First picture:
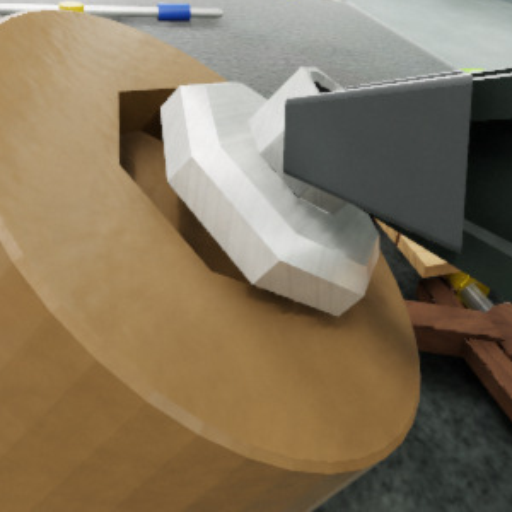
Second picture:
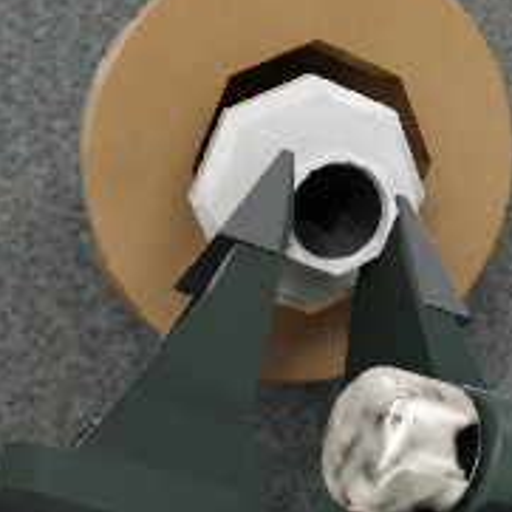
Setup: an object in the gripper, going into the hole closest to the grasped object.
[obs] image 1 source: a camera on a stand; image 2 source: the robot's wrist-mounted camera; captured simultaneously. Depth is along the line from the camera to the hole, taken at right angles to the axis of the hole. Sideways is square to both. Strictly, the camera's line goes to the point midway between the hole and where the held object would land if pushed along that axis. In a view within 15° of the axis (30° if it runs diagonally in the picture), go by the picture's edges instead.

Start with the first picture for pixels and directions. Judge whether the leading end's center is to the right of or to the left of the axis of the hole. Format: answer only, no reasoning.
right

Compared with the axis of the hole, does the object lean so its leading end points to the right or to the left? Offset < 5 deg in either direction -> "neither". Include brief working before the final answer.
Leading end at (263, 194)
10 mm back along its center line: (300, 159)
If it were straight, that would be at (298, 158)
The difference has a component of 1.7 px to the right
At about 5.54 px/mm, that's 1.7 / 5.54 = 0.3 mm
Its tail end leans asin(0.3 / 10) = 2° that way, so its leading end points to the left
Answer: neither

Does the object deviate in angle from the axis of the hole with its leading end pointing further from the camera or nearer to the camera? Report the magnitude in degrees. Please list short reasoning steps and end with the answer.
If it were straight, the object would be seen about 66° from end-on
It's seen about 66° from end-on
Its tail end leans 66 - 66 = 0°
Answer: 0 deg

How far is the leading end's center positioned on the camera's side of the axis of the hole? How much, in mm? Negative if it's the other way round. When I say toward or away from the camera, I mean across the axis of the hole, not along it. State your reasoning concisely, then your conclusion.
The first picture: leading end at (263, 194), hole at (233, 180)
The second picture: leading end at (304, 192), hole at (317, 166)
Let g be the gap along the axis, d the offset away from the first picture's camera, and s the offset to the right in the first picture
s ≈ 6.0 mm
In the first picture it looks 2.0 mm out along the axis: 0.9 g + 0.43 d - 0.01 s = 2.0
In the second picture it looks -0.5 mm out along the axis: 0.33 g + 0.94 d + 0.08 s = -0.5
Solving: g = 3.3 mm, d = -2.2 mm
Answer: +2.2
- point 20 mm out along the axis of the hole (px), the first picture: (301, 107)
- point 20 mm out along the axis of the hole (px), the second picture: (349, 178)
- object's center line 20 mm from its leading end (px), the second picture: (334, 211)
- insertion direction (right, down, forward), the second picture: [-0.24, -0.04, 0.97]
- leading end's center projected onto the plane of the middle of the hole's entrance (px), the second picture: (300, 190)
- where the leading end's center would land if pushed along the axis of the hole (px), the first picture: (251, 206)

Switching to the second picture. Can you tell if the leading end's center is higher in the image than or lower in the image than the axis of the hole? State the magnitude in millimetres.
lower, 6.2 mm

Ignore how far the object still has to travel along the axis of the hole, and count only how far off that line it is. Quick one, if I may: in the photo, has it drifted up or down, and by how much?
Down, 6.2 mm
